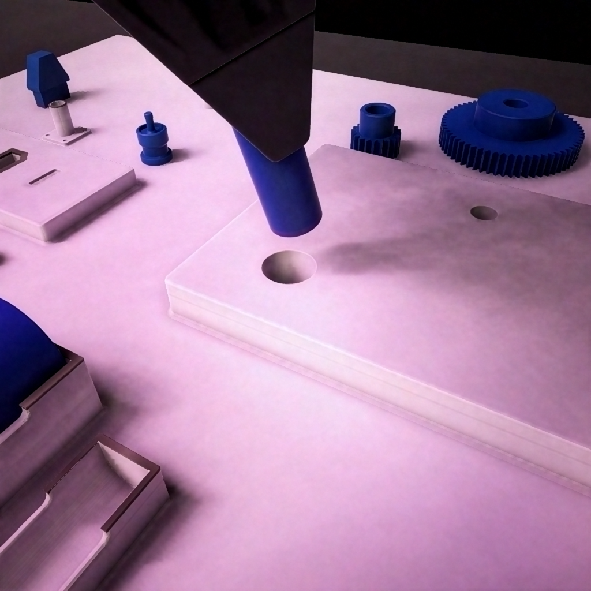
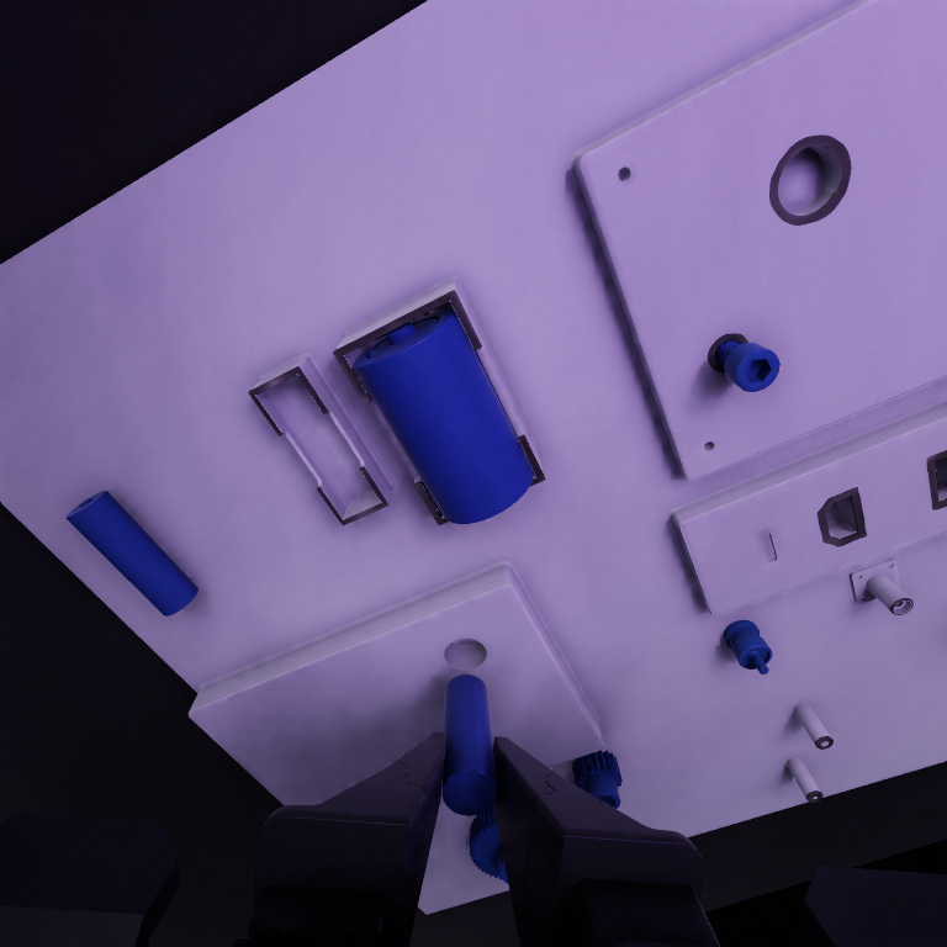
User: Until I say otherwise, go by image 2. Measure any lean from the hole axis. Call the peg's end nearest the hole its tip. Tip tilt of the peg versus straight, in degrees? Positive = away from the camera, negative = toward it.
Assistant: +15°
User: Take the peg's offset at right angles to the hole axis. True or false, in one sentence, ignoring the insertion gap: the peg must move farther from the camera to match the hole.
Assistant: False, it must not move farther from the camera.
